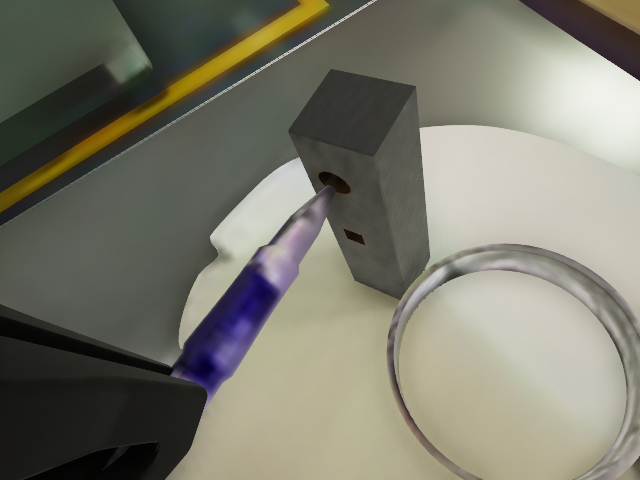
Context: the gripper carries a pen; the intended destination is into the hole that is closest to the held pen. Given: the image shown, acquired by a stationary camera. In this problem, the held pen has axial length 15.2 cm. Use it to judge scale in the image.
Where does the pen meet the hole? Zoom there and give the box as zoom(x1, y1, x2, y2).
zoom(220, 150, 390, 320)
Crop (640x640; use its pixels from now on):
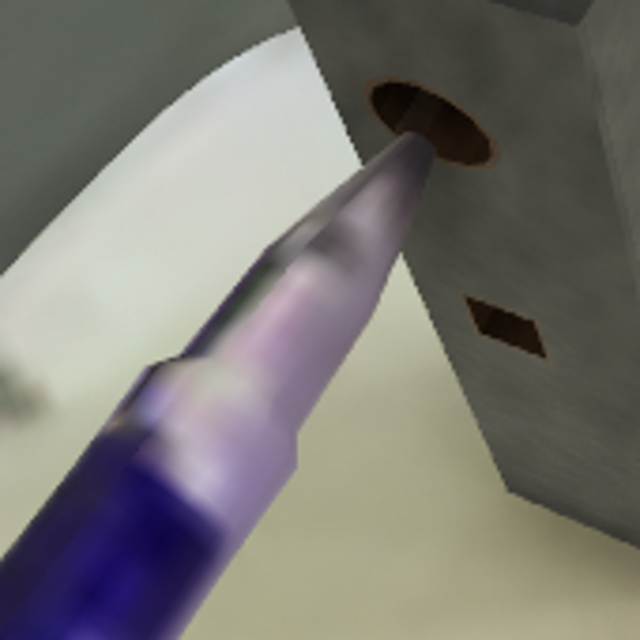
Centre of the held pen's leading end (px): x=419, y=144
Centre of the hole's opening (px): x=430, y=126
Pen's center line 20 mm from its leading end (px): x=272, y=352
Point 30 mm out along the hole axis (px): x=217, y=469
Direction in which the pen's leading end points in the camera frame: [0.51, -0.75, 0.42]
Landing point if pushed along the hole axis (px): x=431, y=125
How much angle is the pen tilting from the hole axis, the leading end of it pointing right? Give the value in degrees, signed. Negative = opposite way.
3
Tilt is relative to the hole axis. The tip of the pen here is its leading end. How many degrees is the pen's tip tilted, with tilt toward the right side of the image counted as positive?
3°
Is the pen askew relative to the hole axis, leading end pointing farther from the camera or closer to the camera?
Farther
